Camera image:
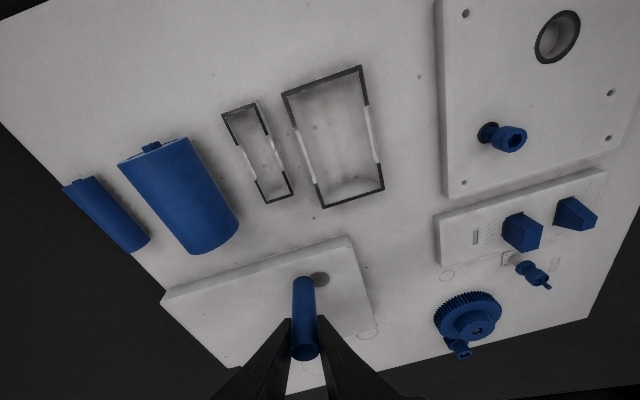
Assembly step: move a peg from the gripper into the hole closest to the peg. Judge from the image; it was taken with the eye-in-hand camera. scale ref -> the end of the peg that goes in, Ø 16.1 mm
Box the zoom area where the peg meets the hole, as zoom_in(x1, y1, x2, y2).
zoom_in(240, 230, 390, 380)
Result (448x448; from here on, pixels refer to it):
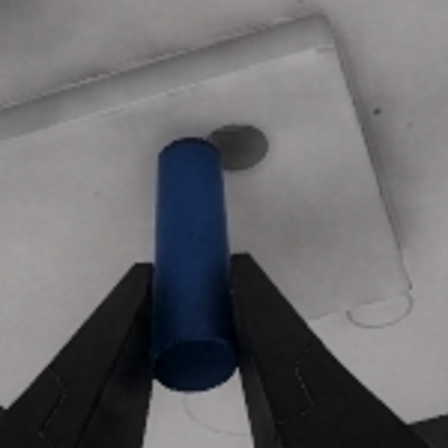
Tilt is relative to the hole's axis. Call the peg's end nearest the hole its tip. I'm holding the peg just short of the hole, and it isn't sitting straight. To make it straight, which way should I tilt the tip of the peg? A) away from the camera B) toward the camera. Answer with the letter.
B
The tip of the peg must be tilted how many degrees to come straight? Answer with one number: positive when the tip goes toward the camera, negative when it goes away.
+4°
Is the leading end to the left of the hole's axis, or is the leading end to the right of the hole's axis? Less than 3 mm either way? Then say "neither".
left
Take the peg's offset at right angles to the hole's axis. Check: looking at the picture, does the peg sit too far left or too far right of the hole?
Too far left
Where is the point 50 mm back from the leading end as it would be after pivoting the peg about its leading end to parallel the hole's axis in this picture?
(195, 379)
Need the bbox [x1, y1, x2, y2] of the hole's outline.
[202, 124, 268, 171]
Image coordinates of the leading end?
(189, 160)
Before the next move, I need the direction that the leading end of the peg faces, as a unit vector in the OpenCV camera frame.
[-0.09, -0.41, 0.91]
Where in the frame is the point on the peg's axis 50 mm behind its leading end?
(195, 367)
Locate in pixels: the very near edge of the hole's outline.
(234, 124)
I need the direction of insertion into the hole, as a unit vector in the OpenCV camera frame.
[-0.09, -0.47, 0.88]
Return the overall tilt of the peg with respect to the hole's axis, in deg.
4°
